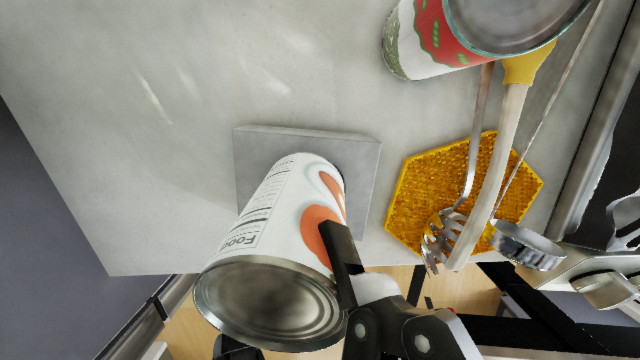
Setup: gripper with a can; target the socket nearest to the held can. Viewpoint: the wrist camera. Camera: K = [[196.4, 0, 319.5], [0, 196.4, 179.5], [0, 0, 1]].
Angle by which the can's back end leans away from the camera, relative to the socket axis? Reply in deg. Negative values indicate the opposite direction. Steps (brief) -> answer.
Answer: If it were straight, the can would be seen about 24° from end-on
It's seen about 32° from end-on
Its back end leans 32 - 24 = 8° away from the camera, so its leading end points toward the camera
Final answer: 8

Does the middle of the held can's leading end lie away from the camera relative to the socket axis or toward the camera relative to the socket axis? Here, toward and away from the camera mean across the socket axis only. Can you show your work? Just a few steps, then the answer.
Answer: Leading end at (305, 188), socket at (308, 191)
Gap along the axis ≈ 15.0 mm
Pushed straight in, it lands at (306, 182)
Its miss has a component of 8.3 px toward the camera
Scale that way ≈ 0.89 px/mm
Offset = 8.3 / 0.89 = 9.3 mm
Final answer: Toward

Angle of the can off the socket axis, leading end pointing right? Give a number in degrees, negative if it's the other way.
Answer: 1
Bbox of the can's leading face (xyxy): [267, 151, 343, 218]
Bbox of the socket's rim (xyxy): [271, 154, 346, 223]
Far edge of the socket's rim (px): (301, 222)
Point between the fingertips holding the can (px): (281, 241)
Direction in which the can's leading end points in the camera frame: [0.08, -0.48, 0.87]
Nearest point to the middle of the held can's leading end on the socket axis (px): (307, 197)
